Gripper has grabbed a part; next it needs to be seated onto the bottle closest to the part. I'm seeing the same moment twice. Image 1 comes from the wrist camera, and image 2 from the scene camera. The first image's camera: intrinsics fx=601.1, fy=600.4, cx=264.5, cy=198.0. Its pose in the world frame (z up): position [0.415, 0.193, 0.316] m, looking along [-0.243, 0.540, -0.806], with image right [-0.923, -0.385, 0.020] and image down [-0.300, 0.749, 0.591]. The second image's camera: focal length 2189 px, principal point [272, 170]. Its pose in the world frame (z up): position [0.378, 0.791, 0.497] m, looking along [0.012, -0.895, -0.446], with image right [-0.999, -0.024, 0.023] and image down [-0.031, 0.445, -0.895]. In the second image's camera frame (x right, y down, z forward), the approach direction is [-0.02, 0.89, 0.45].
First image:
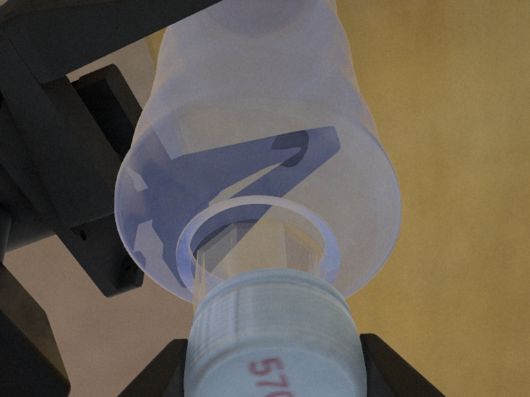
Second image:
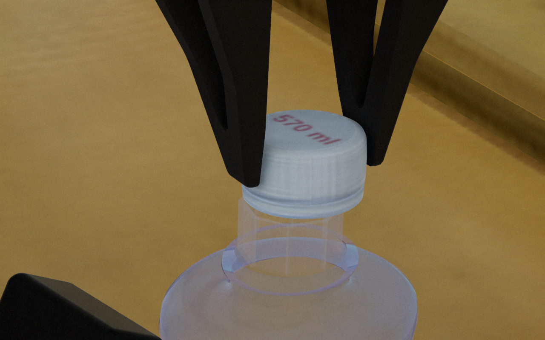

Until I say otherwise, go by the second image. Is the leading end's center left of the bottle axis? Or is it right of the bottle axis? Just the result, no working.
right
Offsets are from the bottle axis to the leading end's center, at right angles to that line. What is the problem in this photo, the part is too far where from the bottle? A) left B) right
B
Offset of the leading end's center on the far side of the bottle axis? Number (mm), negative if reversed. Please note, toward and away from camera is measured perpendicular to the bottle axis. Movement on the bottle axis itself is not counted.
0.5
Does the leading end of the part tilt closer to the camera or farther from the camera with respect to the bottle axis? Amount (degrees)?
4° closer
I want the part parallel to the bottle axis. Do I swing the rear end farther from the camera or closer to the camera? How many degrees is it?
4° closer
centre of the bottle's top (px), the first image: [257, 318]
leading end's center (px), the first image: [272, 327]
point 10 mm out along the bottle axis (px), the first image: [258, 358]
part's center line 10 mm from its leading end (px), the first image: [274, 366]
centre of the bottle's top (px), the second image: [291, 202]
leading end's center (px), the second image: [302, 195]
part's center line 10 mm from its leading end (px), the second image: [303, 160]
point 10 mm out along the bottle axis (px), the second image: [292, 168]
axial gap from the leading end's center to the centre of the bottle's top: 1.9 mm
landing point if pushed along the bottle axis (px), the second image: [302, 201]
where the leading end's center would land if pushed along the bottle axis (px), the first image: [272, 320]
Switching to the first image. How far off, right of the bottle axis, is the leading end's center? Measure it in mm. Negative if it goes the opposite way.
2.9
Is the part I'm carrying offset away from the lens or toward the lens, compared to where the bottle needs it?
It's offset away from the lens.
